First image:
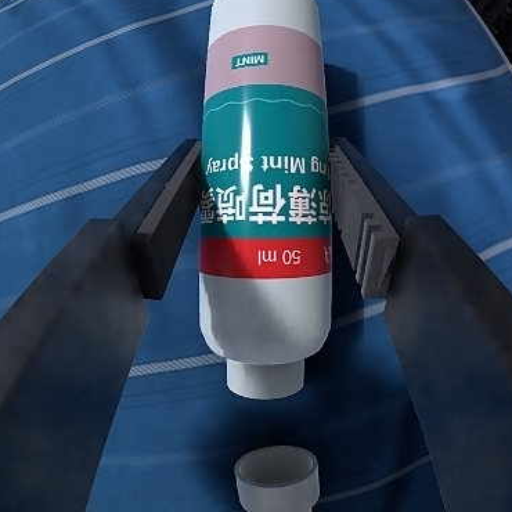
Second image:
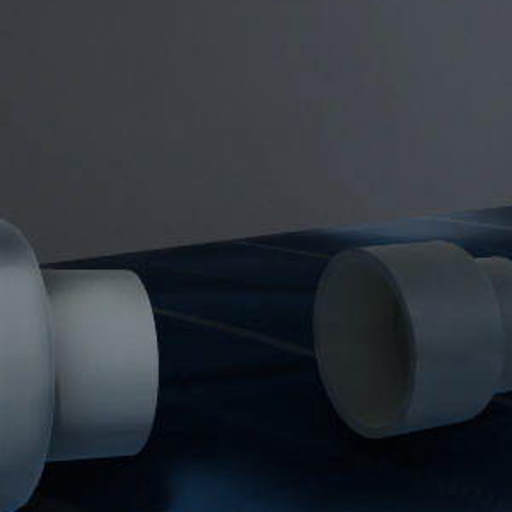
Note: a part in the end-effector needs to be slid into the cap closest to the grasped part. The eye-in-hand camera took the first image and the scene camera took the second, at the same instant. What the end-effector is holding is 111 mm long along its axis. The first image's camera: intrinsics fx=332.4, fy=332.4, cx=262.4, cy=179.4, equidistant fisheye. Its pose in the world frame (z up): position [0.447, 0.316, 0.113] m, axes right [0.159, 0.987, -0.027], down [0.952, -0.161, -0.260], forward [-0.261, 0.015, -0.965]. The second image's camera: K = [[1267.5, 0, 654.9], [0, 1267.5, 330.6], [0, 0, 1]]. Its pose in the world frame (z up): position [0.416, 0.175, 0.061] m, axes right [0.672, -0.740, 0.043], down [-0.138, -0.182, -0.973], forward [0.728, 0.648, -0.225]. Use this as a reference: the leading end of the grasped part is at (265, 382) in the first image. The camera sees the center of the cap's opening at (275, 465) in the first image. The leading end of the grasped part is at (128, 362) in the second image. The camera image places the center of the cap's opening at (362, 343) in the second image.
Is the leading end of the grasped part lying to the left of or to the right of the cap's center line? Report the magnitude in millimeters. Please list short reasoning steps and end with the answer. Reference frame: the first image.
Leading end at (265, 382), cap at (275, 465)
Gap along the axis ≈ 29.9 mm
Pushed straight in, it lands at (275, 468)
Its miss has a component of 0.8 px left
Scale that way ≈ 3.43 px/mm
Offset = 0.8 / 3.43 = 0.2 mm
=> 0.2 mm left
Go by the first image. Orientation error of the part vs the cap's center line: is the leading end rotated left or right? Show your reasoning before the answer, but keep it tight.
Leading end at (265, 382)
50 mm back along its center line: (265, 200)
If it were straight, that would be at (247, 203)
The difference has a component of 18.0 px right
At about 3.73 px/mm, that's 18.0 / 3.73 = 4.8 mm
Its rear end leans asin(4.8 / 50) = 6° that way, so its leading end points left
=> left
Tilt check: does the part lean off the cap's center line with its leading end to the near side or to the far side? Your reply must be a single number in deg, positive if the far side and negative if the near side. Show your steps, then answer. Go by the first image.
Leading end at (265, 382)
50 mm back along its center line: (265, 200)
If it were straight, that would be at (247, 203)
The difference has a component of 3.2 px to the near side
At about 0.71 px/mm, that's 3.2 / 0.71 = 4.5 mm
Its rear end leans asin(4.5 / 50) = 5° that way, so its leading end points to the far side
=> 5
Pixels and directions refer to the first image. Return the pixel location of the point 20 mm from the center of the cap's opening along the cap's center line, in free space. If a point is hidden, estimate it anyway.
(269, 410)
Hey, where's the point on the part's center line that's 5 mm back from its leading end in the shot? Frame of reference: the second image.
(80, 364)
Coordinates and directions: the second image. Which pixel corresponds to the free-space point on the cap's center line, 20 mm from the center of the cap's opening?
(212, 365)
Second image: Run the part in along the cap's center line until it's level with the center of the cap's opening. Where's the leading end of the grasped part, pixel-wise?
(362, 330)
